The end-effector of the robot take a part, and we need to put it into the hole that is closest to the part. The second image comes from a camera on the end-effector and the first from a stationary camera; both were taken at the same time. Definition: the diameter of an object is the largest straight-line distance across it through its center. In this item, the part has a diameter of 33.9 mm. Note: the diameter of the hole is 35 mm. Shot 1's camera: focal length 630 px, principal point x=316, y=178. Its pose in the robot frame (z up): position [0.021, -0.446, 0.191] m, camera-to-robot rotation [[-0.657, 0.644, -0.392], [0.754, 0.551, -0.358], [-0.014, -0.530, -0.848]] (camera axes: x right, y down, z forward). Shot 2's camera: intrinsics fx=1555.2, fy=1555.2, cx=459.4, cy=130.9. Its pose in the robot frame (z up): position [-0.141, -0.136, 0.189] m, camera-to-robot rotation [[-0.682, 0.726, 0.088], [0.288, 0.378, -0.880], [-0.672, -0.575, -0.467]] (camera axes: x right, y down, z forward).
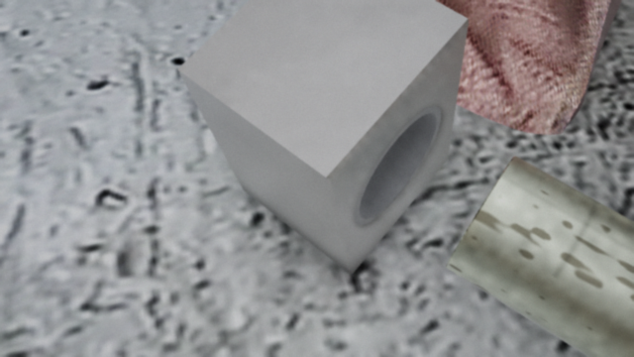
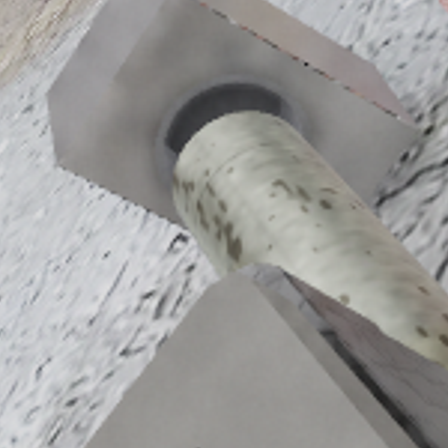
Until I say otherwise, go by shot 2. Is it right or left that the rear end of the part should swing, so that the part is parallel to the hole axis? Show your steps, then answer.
Leading end at x=243, y=179
50 mm back along its center line: x=310, y=265
If it were straight, that would be at x=283, y=277
The difference has a component of 29.6 px right
At about 4.87 px/mm, that's 29.6 / 4.87 = 6.1 mm
Its rear end leans asin(6.1 / 50) = 7° that way, so its leading end points left
Answer: left
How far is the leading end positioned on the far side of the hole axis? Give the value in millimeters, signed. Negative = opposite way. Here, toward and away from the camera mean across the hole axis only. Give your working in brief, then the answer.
Shot 2: leading end at x=243, y=179, hole at x=234, y=147
Shot 1: leading end at x=479, y=211, hole at x=399, y=167
Let g be the gap along the axis, d the offset away from shot 2's camera, and s the offset to the right in shot 2
s ≈ -0.9 mm
In shot 2 it looks 7.6 mm out along the axis: 0.42 g + 0.91 d = 7.6
In shot 1 it looks 23.8 mm out along the axis: 0.96 g + 0.14 d + 0.23 s = 23.8
Solving: g = 25.5 mm, d = -3.4 mm
Answer: -3.4
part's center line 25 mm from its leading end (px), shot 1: x=568, y=264
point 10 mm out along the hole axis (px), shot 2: x=241, y=163
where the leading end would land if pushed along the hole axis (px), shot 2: x=226, y=138
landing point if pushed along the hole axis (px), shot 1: x=401, y=159
